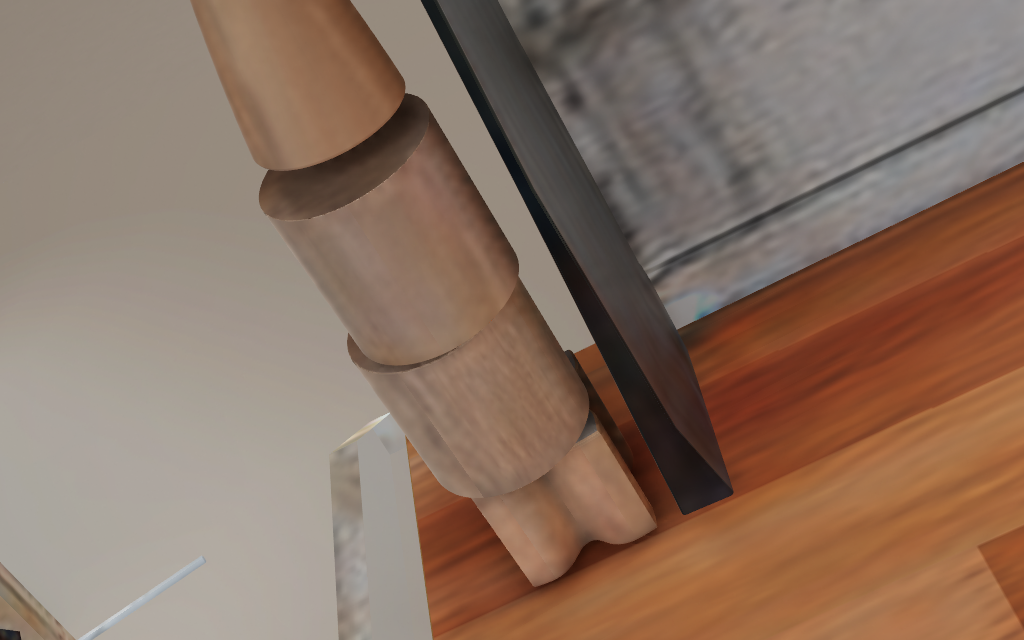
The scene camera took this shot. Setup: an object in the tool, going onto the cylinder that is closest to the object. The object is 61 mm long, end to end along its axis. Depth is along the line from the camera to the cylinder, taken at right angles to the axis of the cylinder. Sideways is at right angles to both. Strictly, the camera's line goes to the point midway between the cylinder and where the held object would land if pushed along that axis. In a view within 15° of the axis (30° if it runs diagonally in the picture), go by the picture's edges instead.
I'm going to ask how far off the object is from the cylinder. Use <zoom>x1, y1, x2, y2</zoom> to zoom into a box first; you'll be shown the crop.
<zoom>140, 0, 500, 360</zoom>
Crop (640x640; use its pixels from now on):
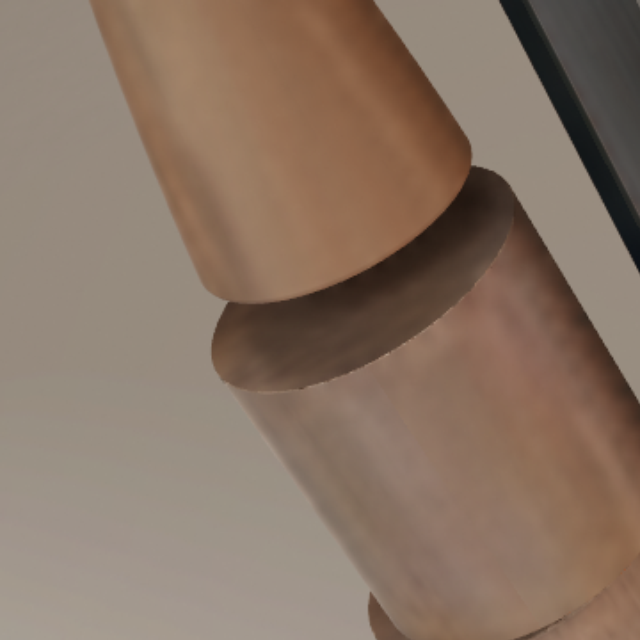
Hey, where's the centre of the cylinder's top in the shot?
[360, 274]
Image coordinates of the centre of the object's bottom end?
[336, 213]
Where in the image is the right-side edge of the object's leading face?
[468, 140]
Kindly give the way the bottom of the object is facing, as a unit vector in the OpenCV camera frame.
[0.38, 0.74, 0.55]
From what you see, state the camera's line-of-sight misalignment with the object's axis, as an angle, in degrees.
65.7°
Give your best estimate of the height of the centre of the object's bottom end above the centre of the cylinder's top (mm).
7 mm
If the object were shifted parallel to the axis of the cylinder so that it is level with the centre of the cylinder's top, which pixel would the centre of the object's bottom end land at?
[378, 278]
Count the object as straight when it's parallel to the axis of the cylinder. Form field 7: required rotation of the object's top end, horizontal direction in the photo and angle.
Left, 3.9°
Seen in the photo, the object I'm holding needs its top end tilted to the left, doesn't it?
Yes
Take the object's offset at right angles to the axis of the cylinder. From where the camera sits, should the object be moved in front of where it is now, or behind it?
behind
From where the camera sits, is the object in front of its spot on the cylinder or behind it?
in front
